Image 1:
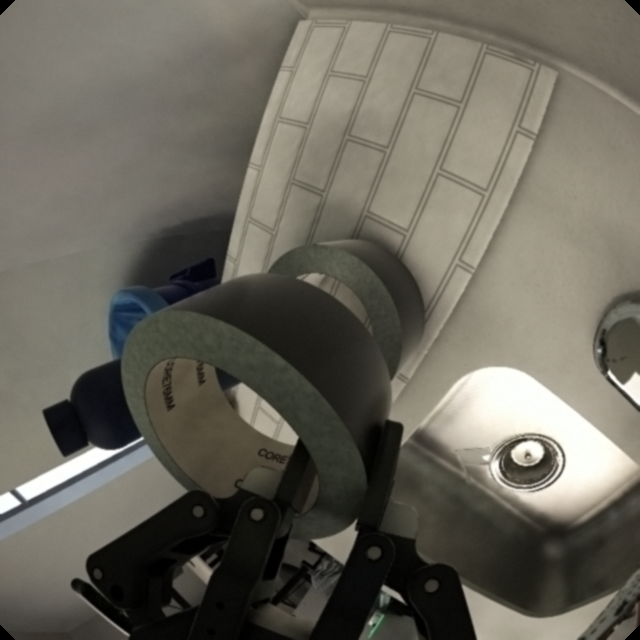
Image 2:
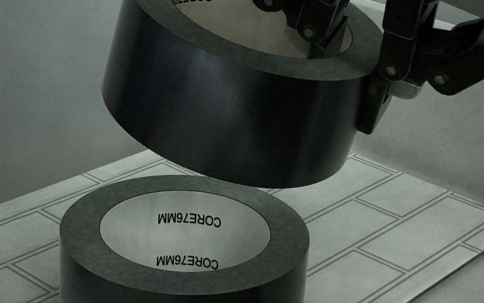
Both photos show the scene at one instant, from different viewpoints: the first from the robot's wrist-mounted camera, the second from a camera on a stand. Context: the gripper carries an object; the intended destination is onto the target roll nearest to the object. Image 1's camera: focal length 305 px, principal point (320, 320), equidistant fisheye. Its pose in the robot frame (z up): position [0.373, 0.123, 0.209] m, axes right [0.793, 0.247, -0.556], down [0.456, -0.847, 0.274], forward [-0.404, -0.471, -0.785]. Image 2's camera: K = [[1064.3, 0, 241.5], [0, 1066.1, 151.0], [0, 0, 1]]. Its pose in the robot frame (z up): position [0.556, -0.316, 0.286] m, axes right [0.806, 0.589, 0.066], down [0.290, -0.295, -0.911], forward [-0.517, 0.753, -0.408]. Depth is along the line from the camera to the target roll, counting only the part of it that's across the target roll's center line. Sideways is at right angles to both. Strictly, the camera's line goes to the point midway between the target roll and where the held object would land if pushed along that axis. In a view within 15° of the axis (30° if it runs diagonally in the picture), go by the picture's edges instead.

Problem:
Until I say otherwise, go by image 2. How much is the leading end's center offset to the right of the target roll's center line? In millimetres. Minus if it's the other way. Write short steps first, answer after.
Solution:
Leading end at (227, 114), target roll at (185, 228)
Gap along the axis ≈ 60.9 mm
Pushed straight on, it lands at (219, 240)
Its miss has a component of 34.3 px to the right
Scale that way ≈ 2.22 px/mm
Offset = 34.3 / 2.22 = 15.5 mm
Final answer: 15.5

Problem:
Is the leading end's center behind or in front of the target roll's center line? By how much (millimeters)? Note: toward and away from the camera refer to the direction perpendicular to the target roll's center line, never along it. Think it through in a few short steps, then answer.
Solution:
Image 2: leading end at (227, 114), target roll at (185, 228)
Image 1: leading end at (279, 385), target roll at (319, 331)
Let g be the gap along the axis, d the offset away from image 2's camera, and s the offset to the right in image 2
s ≈ 15.5 mm
In image 2 it looks 48.9 mm out along the axis: 0.88 g + 0.47 d - 0.01 s = 48.9
In image 1 it looks 13.5 mm across the axis (down is positive): -0.96 d + 0.27 s = 13.5
Solving: g = 60.9 mm, d = -9.7 mm
Final answer: In front, 9.7 mm

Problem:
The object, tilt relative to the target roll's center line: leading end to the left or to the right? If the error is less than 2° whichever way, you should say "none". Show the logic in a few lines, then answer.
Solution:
Leading end at (227, 114)
30 mm back along its center line: (247, 52)
If it were straight, that would be at (231, 46)
The difference has a component of 15.5 px to the right
At about 2.43 px/mm, that's 15.5 / 2.43 = 6.4 mm
Its back end leans asin(6.4 / 30) = 12° that way, so its leading end points to the left
Final answer: Left

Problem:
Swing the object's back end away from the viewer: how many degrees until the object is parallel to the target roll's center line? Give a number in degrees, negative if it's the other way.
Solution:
7
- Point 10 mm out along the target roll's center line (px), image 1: (310, 336)
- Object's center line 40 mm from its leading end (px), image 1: (233, 437)
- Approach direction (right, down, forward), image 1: [0.56, -0.27, 0.78]
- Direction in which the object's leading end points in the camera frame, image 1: [0.34, -0.34, 0.87]
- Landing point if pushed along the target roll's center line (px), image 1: (342, 343)

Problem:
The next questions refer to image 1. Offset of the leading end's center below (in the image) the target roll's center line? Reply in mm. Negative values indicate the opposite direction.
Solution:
14.2

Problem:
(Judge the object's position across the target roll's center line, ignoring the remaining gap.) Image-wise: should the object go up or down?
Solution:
Up
